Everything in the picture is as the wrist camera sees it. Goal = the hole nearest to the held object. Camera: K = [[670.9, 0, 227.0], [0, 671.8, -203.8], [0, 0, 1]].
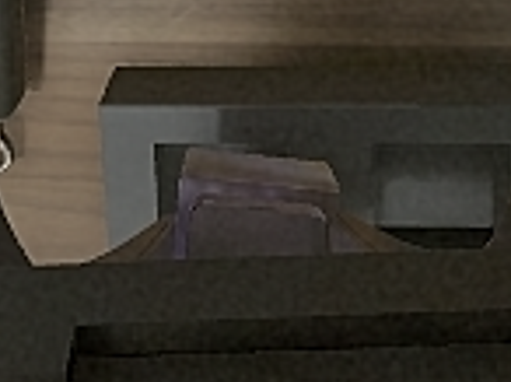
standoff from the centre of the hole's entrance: 20 mm
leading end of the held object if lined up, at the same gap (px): [217, 269]
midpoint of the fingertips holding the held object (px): [246, 231]
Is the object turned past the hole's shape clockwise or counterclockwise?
clockwise
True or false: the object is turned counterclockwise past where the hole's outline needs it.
False
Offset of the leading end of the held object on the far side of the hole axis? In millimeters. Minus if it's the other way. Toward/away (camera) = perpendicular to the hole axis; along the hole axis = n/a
-9
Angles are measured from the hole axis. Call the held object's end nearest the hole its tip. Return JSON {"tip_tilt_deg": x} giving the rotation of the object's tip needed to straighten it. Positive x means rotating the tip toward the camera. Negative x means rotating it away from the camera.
{"tip_tilt_deg": 20}
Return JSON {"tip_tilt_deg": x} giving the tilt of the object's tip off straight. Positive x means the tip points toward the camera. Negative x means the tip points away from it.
{"tip_tilt_deg": -20}
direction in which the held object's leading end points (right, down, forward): [0.01, 0.22, 0.98]
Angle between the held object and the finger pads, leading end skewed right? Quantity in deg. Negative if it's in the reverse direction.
0
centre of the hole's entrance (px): [223, 205]
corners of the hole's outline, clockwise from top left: [153, 143], [288, 143], [292, 267], [160, 265]
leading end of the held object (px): [251, 233]
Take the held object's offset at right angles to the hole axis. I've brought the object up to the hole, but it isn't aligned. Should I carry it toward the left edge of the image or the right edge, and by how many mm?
The left edge, 7 mm
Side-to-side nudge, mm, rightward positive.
-7 mm
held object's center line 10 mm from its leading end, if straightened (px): [250, 270]
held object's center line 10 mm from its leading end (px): [252, 253]
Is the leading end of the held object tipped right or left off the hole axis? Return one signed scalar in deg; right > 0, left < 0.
-1
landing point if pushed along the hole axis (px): [253, 173]
